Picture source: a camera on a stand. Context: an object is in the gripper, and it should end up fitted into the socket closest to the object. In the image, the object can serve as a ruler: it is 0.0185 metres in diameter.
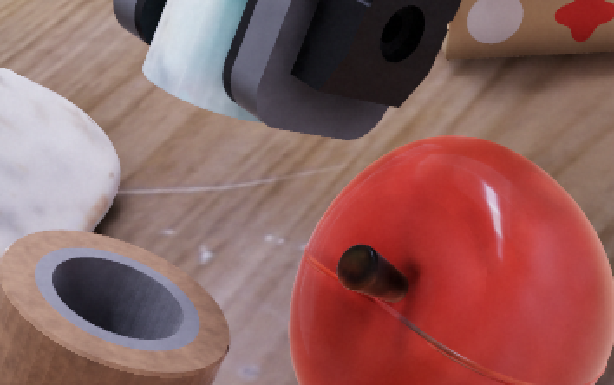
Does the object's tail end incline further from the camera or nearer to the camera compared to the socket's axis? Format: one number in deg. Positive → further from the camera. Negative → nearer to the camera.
5
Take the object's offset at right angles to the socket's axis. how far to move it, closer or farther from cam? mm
farther, 0.9 mm
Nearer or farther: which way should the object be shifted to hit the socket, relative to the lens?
Farther
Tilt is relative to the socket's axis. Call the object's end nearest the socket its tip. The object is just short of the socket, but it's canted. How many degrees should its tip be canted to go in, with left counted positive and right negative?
+4°
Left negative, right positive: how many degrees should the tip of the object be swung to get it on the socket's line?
-4°
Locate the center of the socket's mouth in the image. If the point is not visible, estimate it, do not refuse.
[119, 297]
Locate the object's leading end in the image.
[212, 92]
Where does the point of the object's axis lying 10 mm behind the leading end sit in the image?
[238, 13]
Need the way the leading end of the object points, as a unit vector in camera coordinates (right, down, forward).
[-0.32, 0.83, 0.46]
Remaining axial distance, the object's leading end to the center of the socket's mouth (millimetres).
32.9 mm
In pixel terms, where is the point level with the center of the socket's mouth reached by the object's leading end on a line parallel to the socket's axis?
[125, 303]
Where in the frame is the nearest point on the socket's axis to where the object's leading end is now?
[204, 85]
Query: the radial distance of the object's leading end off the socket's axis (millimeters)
1.5 mm
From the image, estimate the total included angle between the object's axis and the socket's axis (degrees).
7 degrees
